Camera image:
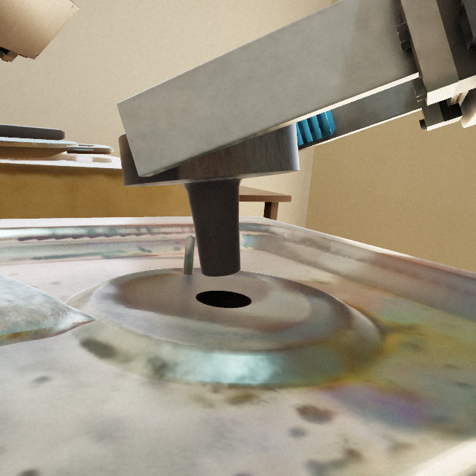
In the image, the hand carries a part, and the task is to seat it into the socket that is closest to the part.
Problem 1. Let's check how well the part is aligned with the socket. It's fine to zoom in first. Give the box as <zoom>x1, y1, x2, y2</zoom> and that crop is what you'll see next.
<zoom>110, 140, 330, 360</zoom>
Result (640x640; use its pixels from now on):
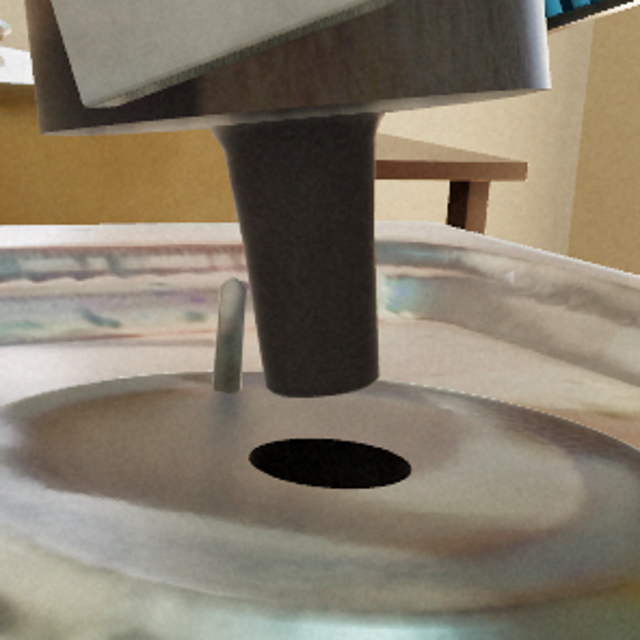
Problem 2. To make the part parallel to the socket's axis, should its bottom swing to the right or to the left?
left
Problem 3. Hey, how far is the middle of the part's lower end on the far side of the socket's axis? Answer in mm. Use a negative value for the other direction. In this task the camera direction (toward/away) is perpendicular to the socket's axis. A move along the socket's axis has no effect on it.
-1.4
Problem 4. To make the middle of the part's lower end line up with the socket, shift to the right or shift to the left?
right
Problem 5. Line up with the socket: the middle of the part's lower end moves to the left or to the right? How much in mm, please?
right, 1.8 mm
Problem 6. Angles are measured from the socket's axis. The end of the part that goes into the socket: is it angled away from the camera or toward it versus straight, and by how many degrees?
Toward the camera, 4.6°
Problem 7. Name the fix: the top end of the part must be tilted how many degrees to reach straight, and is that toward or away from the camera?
4.6 degrees toward the camera
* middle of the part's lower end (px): (323, 387)
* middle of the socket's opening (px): (330, 462)
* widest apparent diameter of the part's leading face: 115 px
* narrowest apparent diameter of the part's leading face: 20 px
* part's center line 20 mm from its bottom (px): (308, 231)
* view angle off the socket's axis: 72.5 deg
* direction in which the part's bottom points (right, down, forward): [0.09, 0.99, 0.11]
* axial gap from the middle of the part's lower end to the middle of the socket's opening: 10.3 mm
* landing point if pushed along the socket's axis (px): (316, 464)
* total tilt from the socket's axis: 11.1 deg
